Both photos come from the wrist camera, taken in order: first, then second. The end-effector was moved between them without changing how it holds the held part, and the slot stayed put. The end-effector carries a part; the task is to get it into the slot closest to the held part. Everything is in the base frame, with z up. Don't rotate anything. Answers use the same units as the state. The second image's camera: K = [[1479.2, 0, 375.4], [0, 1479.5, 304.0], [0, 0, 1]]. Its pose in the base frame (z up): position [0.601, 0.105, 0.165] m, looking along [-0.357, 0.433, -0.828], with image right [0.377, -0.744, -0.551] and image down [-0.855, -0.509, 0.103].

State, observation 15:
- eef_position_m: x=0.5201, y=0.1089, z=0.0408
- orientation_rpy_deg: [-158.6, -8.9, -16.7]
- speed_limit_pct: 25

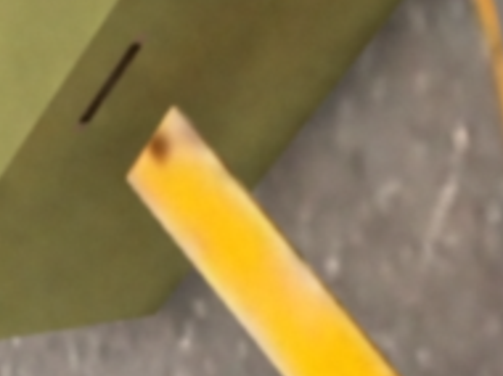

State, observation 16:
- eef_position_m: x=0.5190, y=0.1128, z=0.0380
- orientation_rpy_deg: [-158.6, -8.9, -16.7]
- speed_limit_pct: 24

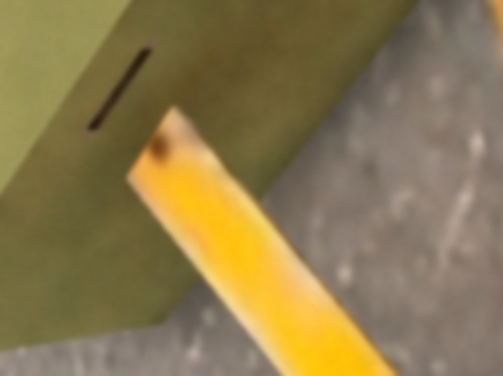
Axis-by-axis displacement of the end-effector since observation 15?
x=-0.0011, y=0.0039, z=-0.0028
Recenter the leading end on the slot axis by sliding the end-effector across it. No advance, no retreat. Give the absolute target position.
x=0.5220, y=0.1119, z=0.0415
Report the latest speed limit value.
24%
